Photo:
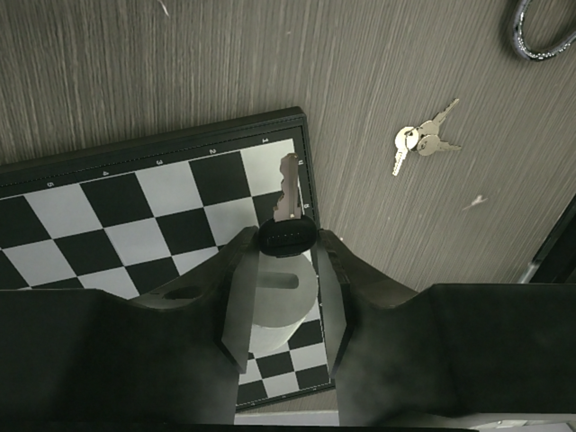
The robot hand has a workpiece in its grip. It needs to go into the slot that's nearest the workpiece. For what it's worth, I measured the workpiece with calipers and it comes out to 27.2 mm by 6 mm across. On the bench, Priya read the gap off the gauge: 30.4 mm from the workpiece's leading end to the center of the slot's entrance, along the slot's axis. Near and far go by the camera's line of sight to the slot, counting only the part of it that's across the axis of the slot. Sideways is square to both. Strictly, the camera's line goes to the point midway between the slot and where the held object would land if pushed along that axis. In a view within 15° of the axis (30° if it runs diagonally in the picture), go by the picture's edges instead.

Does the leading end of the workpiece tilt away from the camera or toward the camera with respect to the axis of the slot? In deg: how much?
5° away

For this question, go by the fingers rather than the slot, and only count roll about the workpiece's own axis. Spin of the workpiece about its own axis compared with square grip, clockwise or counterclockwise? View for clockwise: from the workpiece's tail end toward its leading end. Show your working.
Across its leading end, its midline runs from (270, 255) to (304, 250)
Square in the fingers, that would run from (270, 252) to (304, 252)
So it's rolled about 9° counterclockwise
=> counterclockwise

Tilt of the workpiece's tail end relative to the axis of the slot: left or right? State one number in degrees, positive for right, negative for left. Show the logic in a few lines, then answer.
Leading end at (287, 252)
50 mm back along its center line: (287, 183)
If it were straight, that would be at (318, 184)
The difference has a component of 28.6 px left
At about 2.77 px/mm, that's 28.6 / 2.77 = 10.3 mm
Its tail end leans asin(10.3 / 50) = 12° that way, so its leading end points right
=> -12

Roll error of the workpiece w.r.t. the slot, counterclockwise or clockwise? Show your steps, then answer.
Across its leading end, its midline runs from (270, 255) to (304, 250)
Matched to the slot, that would run from (270, 253) to (304, 251)
So it's rolled about 7° counterclockwise
=> counterclockwise
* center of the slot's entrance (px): (271, 279)
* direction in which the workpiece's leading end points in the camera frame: [0.00, 0.59, 0.81]
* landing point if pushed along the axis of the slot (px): (275, 279)
